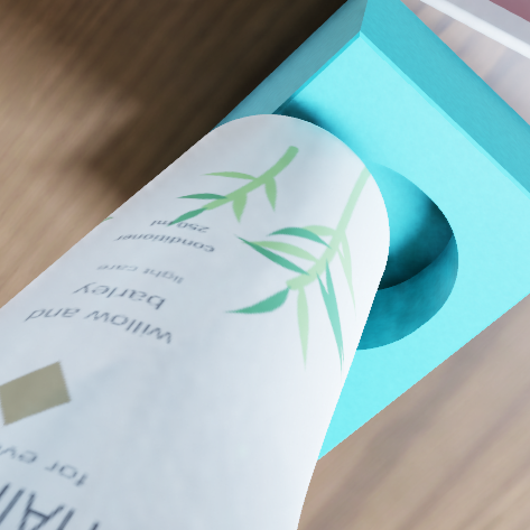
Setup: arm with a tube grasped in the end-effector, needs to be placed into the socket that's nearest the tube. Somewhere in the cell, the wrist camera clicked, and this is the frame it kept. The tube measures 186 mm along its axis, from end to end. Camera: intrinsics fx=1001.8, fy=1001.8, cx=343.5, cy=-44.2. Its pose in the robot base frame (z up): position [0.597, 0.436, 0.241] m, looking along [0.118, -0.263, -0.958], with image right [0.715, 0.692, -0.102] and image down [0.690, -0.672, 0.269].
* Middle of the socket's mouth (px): (341, 256)
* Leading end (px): (280, 221)
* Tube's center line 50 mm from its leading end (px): (186, 340)
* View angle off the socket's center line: 32.9°
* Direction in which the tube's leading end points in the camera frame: [0.25, -0.15, 0.96]
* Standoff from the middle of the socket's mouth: 9.5 mm
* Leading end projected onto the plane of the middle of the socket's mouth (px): (286, 199)
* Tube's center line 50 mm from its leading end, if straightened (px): (231, 378)
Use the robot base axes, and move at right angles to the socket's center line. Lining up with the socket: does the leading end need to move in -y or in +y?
-y
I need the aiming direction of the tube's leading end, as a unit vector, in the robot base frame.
[0.19, 0.02, -0.98]
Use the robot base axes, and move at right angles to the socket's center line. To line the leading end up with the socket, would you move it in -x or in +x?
+x
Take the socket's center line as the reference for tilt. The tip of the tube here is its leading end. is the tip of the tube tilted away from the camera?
yes
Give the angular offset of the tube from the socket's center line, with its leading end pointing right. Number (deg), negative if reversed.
10.0
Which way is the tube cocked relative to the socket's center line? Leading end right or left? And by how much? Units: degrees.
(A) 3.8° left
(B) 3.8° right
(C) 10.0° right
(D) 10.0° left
C
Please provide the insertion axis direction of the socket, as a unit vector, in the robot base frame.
[0.00, 0.00, -1.00]
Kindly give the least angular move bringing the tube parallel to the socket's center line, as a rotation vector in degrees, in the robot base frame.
[-1, 11, 0]
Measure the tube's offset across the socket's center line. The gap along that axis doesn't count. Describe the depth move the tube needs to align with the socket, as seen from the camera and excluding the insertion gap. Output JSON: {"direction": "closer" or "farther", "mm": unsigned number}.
{"direction": "farther", "mm": 10.5}
